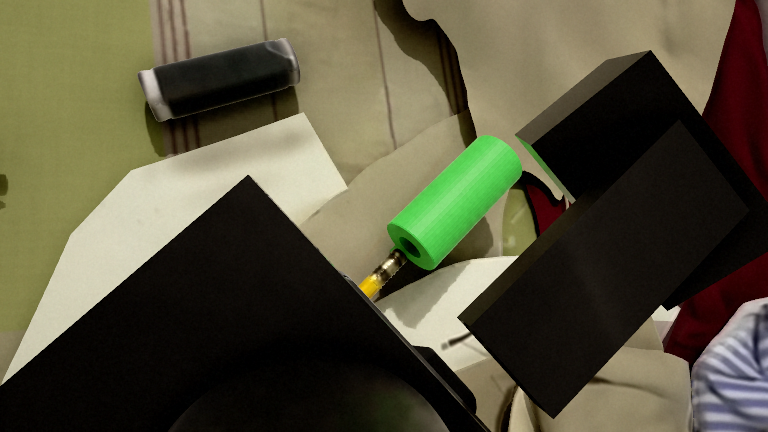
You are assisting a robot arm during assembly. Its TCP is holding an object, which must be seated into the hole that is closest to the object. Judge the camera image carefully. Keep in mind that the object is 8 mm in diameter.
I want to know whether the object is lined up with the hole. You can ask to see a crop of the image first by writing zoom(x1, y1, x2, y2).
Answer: zoom(330, 200, 430, 300)
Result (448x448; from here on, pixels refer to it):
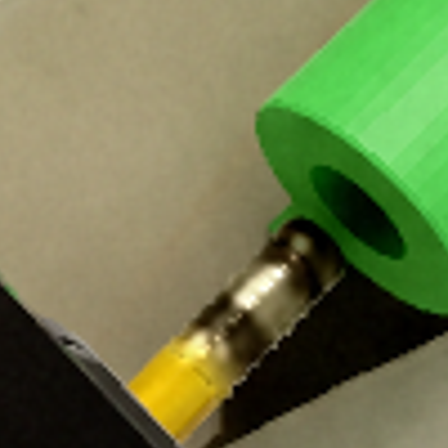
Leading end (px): (320, 242)
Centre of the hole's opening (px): (357, 212)
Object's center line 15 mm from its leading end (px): (219, 347)
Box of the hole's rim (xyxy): [310, 164, 405, 259]
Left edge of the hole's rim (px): (311, 167)
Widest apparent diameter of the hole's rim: 129 px
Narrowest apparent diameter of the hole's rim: 40 px
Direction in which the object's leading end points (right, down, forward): [0.67, -0.65, 0.35]
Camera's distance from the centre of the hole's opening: 19.0 cm
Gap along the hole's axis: 3 mm
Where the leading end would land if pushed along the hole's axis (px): (338, 223)
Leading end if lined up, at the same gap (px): (338, 231)
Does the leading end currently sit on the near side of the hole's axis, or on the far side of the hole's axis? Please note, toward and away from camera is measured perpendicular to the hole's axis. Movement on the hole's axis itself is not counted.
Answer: Far side
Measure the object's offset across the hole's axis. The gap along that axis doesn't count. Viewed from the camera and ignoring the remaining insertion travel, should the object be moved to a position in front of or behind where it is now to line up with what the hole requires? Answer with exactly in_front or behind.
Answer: in_front
